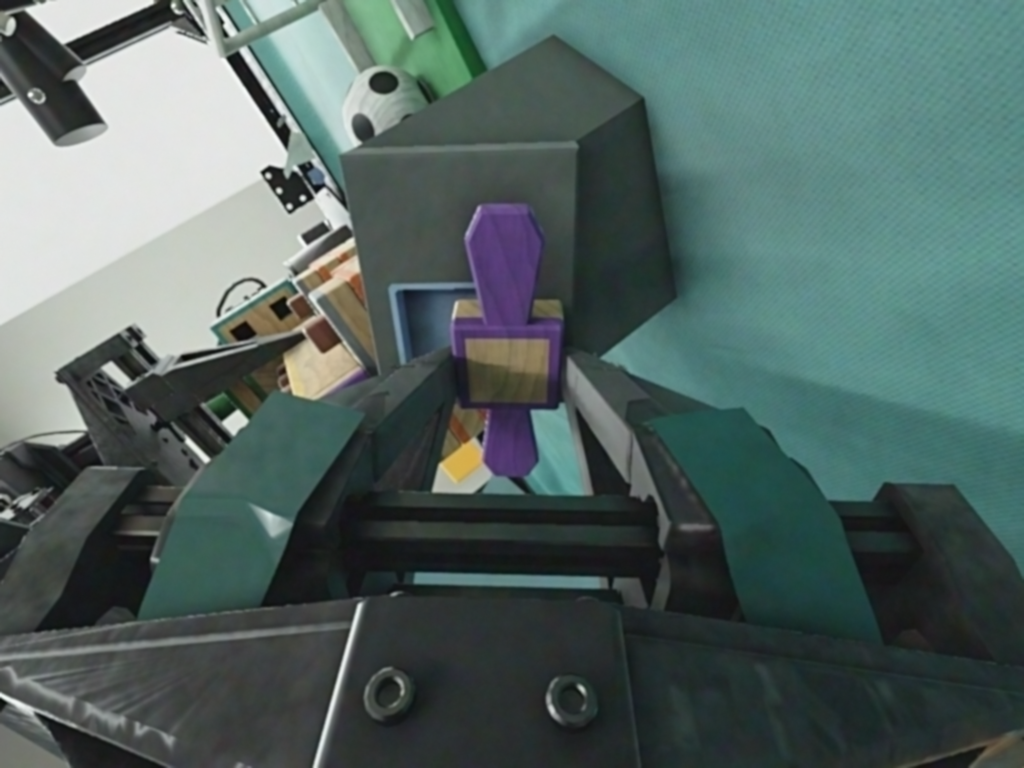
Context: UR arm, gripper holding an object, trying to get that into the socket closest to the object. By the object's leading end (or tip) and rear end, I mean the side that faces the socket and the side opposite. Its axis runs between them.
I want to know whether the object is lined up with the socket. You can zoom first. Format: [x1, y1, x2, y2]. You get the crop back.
[300, 80, 740, 520]
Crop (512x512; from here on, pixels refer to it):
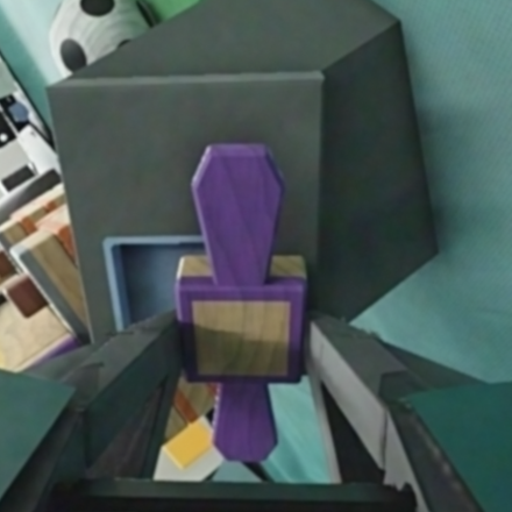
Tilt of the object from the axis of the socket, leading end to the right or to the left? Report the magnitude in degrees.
Left, 2°
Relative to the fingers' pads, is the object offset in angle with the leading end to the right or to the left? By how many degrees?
0°
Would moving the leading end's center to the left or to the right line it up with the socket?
Left
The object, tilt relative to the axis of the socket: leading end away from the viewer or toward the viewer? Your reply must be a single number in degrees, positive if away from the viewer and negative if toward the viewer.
-8
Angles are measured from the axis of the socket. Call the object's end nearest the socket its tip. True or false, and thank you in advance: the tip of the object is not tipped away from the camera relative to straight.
True
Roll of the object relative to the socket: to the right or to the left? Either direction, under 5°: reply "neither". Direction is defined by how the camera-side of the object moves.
neither
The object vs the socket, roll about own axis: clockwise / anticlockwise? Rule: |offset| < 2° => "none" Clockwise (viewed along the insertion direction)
none
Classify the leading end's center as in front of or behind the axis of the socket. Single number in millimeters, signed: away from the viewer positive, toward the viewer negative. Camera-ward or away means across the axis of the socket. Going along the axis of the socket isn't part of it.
-5
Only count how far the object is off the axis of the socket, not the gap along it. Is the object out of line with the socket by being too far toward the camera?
Yes
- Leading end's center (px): (244, 304)
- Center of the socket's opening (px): (179, 300)
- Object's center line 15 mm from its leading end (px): (241, 338)
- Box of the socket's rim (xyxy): [109, 241, 242, 353]
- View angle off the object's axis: 35°
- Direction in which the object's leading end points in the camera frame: [0.03, -0.63, 0.77]
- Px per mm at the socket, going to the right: 3.6
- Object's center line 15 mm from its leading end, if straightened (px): (241, 331)
